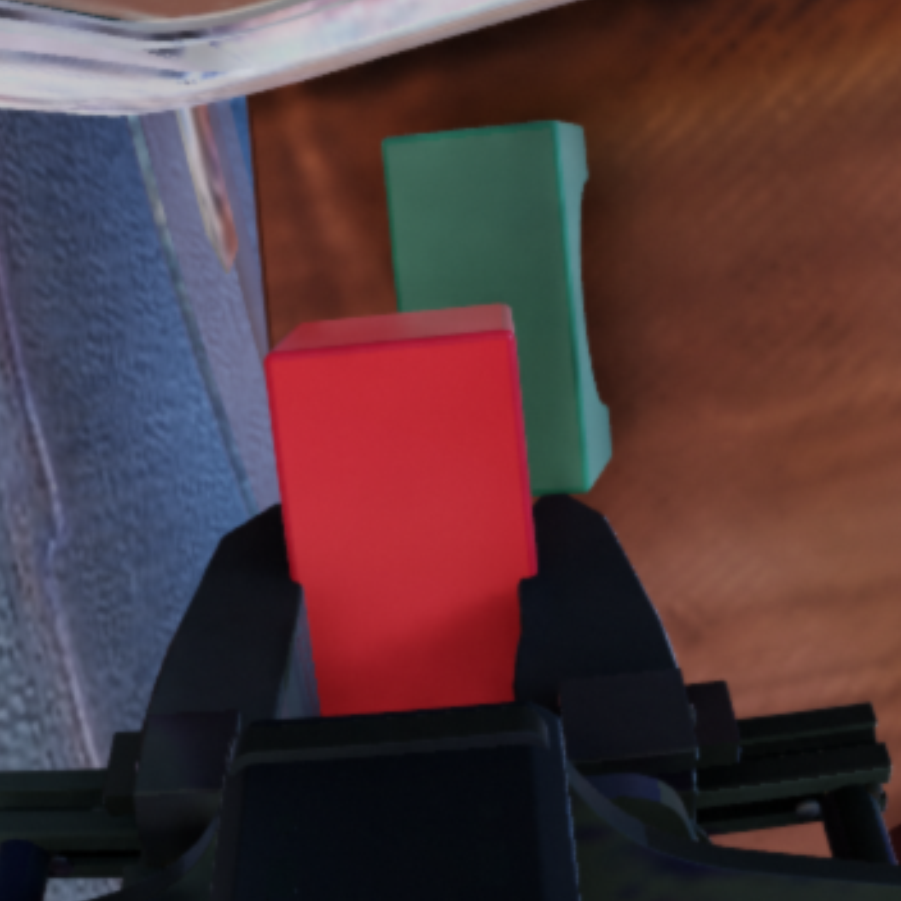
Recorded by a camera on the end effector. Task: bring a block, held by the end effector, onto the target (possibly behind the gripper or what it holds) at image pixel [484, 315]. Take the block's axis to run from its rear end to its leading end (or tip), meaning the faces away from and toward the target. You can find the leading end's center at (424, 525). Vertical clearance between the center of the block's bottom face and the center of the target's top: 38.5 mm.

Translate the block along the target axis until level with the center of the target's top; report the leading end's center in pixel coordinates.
(483, 469)
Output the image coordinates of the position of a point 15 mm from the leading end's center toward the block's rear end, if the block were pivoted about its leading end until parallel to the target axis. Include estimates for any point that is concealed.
(395, 552)
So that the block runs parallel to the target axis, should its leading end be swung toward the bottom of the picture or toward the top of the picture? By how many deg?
0.8° down
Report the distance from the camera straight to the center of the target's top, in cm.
23.6 cm
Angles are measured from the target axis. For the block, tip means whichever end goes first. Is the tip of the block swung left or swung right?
It's swung left.
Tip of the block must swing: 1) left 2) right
2
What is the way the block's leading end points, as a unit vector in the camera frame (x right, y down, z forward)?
[0.00, -0.11, 0.99]
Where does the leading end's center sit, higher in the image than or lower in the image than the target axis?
Lower
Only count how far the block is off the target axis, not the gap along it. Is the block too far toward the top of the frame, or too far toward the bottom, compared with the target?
Too far toward the bottom
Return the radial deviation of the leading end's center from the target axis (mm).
25.5
